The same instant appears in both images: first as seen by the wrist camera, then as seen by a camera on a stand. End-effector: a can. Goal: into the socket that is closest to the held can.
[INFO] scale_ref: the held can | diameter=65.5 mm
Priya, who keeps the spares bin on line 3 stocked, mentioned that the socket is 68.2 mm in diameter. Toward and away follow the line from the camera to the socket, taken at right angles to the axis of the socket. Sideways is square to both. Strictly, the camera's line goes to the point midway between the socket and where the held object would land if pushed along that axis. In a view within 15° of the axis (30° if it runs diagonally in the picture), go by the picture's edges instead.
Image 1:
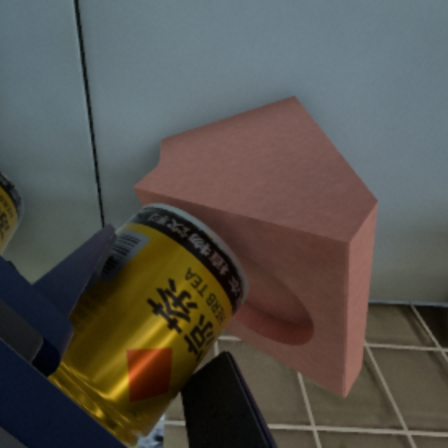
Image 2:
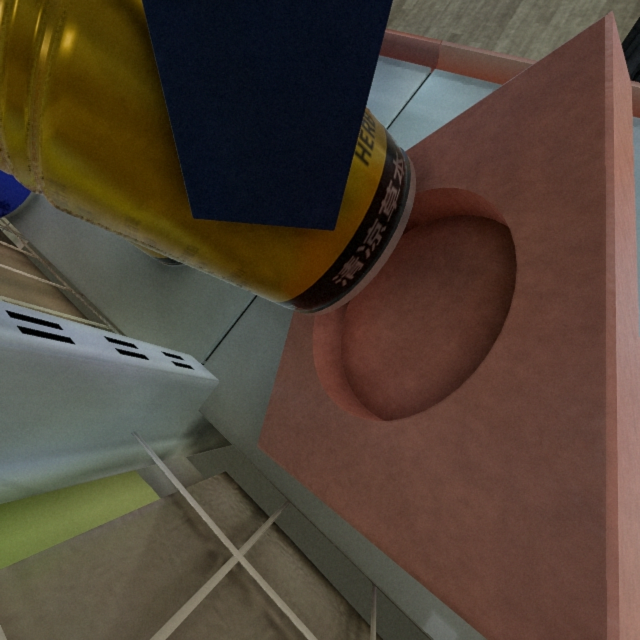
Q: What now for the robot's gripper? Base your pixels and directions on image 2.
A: Shift the can 10.3 mm toward the bottom of the picture and 32.8 mm nearer to the camera. Then slide it straight in.
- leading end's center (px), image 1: (189, 257)
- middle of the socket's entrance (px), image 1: (246, 297)
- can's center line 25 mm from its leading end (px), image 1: (156, 295)
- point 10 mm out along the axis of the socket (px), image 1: (234, 312)
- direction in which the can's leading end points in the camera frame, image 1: [0.62, -0.68, 0.39]
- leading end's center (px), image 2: (337, 233)
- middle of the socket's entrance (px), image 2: (382, 298)
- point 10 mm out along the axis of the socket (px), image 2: (357, 284)
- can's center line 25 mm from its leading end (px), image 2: (280, 193)
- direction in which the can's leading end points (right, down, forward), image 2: [0.76, 0.33, 0.55]
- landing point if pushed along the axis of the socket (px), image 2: (350, 241)
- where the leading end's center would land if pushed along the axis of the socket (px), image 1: (197, 248)
